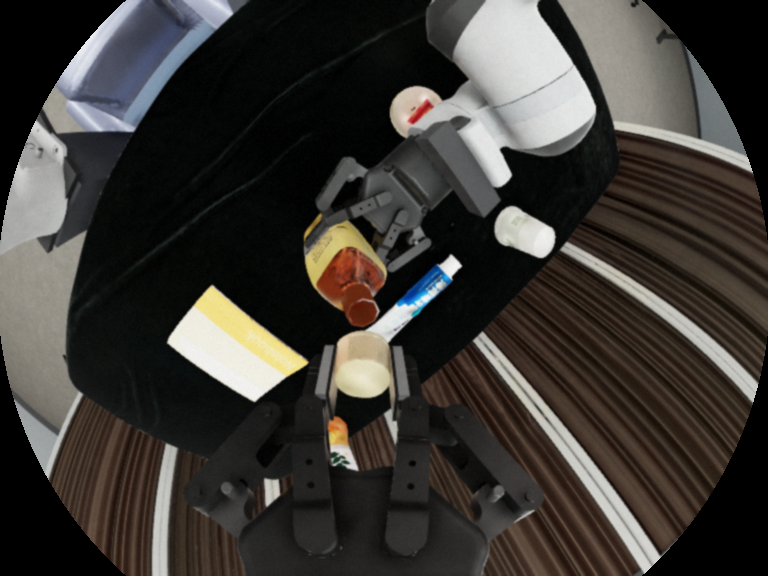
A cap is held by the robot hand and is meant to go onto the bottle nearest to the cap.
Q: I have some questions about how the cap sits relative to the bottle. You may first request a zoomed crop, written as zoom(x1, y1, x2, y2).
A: zoom(270, 270, 410, 410)
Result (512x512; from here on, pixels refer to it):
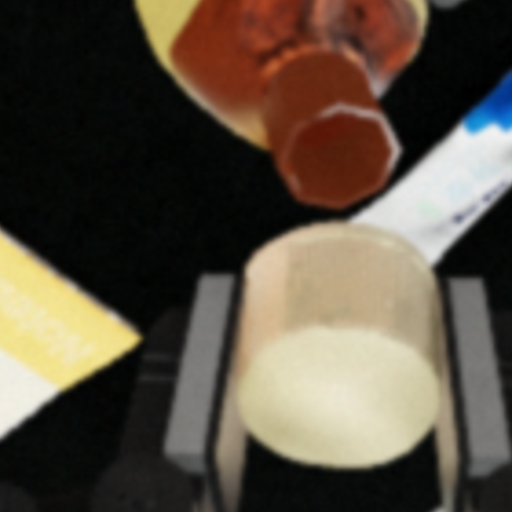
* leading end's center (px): (340, 292)

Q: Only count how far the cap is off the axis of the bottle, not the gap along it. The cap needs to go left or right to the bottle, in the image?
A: Right
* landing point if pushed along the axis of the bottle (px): (297, 166)
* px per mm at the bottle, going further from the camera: 4.2
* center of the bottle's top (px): (339, 158)
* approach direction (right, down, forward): [-0.29, -0.47, 0.84]

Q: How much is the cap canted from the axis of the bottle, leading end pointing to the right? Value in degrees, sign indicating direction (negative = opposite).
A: 13

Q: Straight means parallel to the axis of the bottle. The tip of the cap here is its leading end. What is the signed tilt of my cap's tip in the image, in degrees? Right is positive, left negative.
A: 13°

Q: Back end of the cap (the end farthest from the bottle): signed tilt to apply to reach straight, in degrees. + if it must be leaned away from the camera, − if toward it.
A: 6°

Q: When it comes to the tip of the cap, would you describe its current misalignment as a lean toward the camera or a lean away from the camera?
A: Away
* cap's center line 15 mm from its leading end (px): (338, 355)
